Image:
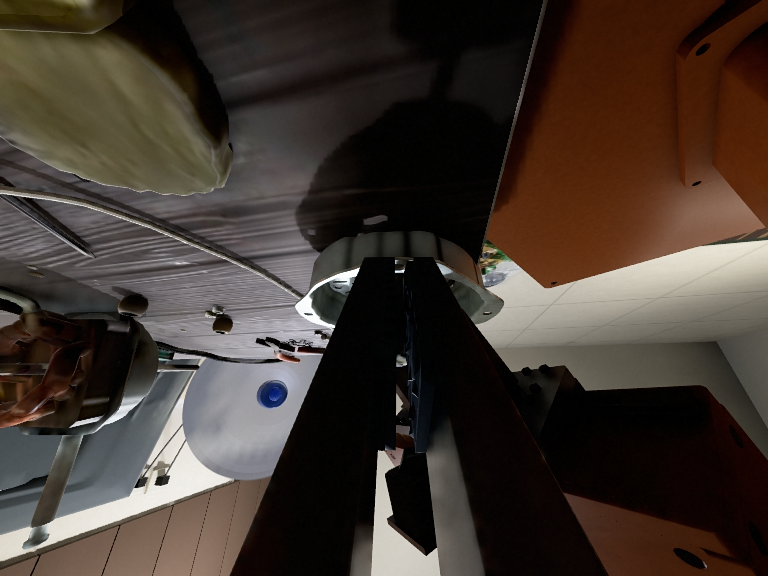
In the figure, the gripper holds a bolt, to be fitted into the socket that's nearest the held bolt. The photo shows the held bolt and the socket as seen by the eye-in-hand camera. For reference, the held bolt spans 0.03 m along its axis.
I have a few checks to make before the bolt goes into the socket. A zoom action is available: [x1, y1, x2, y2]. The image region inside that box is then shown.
[330, 240, 460, 370]
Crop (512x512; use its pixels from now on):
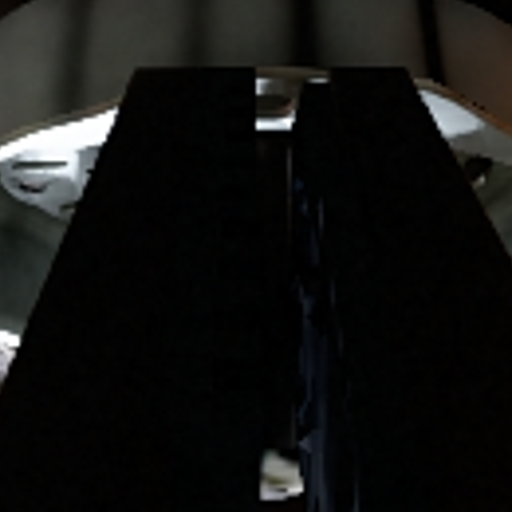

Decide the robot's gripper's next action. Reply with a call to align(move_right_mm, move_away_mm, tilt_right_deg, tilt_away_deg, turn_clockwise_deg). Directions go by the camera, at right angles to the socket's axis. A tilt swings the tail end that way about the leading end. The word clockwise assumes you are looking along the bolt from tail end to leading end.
align(0.2, -3.1, 0, 1, 0)
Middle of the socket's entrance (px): (268,107)
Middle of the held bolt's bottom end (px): (266,144)
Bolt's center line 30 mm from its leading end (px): (269,490)
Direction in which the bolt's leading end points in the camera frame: [0.02, -0.89, 0.45]
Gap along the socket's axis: 2 mm
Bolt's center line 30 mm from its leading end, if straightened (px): (272,491)
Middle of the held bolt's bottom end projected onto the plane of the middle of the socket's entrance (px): (265,125)
